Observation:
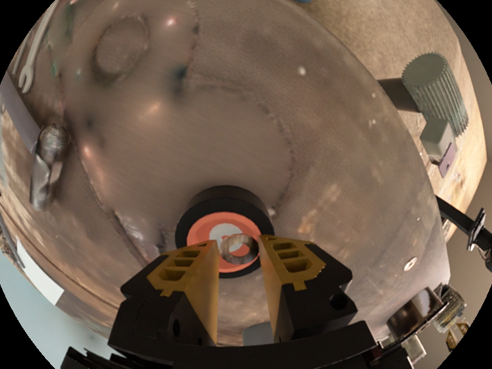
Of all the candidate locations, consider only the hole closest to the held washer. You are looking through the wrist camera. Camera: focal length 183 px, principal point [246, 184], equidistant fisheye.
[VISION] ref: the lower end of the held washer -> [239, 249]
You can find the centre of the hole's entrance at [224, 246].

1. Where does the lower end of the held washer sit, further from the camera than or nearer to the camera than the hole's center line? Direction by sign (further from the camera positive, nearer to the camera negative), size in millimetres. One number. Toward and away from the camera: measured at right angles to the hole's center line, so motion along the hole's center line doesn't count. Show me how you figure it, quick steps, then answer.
Leading end at [239, 249], hole at [224, 246]
Gap along the axis ≈ 1.4 mm
Pushed straight in, it lands at [239, 247]
Its miss has a component of 0.8 px further from the camera
Scale that way ≈ 1.1 px/mm
Offset = 0.8 / 1.1 = 0.7 mm
Final answer: 0.7
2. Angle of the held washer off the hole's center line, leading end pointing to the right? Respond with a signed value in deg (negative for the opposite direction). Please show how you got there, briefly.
Leading end at [239, 249]
10 mm back along its center line: [239, 259]
If it were straight, that would be at [239, 259]
The difference has a component of 0.3 px to the left
At about 1.63 px/mm, that's 0.3 / 1.63 = 0.2 mm
Its rear end leans asin(0.2 / 10) = 1° that way, so its leading end points to the right
Final answer: 1
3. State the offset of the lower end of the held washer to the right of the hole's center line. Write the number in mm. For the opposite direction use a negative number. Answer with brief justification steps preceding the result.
Leading end at [239, 249], hole at [224, 246]
Gap along the axis ≈ 1.4 mm
Pushed straight in, it lands at [239, 247]
Its miss has a component of 14.6 px to the right
Scale that way ≈ 1.52 px/mm
Offset = 14.6 / 1.52 = 9.6 mm
Final answer: 9.6
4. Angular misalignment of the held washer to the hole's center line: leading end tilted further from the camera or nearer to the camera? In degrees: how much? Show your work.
If it were straight, the held washer would be seen about 43° from end-on
It's seen about 40° from end-on
Its rear end leans 43 - 40 = 3° nearer to the camera, so its leading end points further from the camera
Final answer: further, 3 degrees
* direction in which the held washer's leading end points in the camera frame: [-0.04, -0.34, 0.94]
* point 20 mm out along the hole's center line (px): [223, 269]
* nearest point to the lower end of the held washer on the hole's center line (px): [224, 248]
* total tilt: 3 degrees
